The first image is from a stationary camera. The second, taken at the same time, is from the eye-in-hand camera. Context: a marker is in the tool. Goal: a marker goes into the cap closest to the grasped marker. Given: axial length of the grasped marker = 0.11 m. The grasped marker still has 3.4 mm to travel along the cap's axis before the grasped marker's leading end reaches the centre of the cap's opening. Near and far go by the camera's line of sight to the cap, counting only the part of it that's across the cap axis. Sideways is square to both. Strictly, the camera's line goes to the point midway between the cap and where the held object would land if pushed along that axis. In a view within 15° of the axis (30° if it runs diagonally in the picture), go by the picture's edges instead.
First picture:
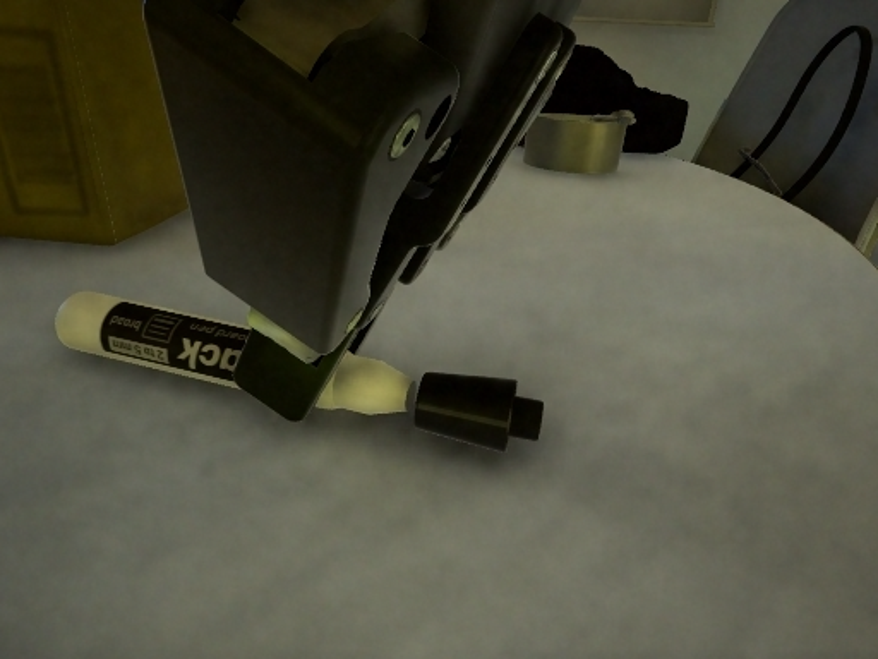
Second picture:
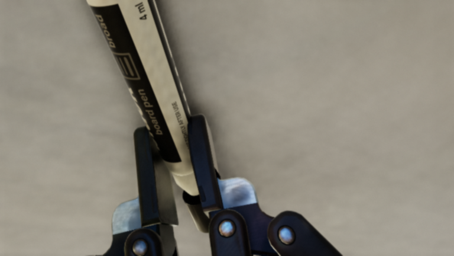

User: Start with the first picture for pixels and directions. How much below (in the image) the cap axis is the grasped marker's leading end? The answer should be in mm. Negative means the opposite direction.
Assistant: -0.6
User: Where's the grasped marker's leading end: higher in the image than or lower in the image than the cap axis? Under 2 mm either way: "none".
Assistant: none
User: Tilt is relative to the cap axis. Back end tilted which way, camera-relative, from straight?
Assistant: Away from the camera.
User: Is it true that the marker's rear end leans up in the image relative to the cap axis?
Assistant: Yes
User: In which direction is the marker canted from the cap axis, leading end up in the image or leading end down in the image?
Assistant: Down
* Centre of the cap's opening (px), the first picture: (423, 400)
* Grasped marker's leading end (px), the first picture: (410, 395)
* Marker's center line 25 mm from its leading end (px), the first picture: (324, 375)
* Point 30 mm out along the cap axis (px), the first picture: (314, 380)
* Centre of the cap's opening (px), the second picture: (196, 192)
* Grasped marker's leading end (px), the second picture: (195, 188)
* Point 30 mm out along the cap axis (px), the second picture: (174, 151)
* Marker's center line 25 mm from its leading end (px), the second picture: (181, 152)
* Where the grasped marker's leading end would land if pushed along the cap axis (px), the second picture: (197, 192)
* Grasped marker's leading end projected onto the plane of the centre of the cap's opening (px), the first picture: (423, 398)
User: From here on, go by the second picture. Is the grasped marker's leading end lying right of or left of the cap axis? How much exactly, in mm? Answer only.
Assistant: 0.4 mm right
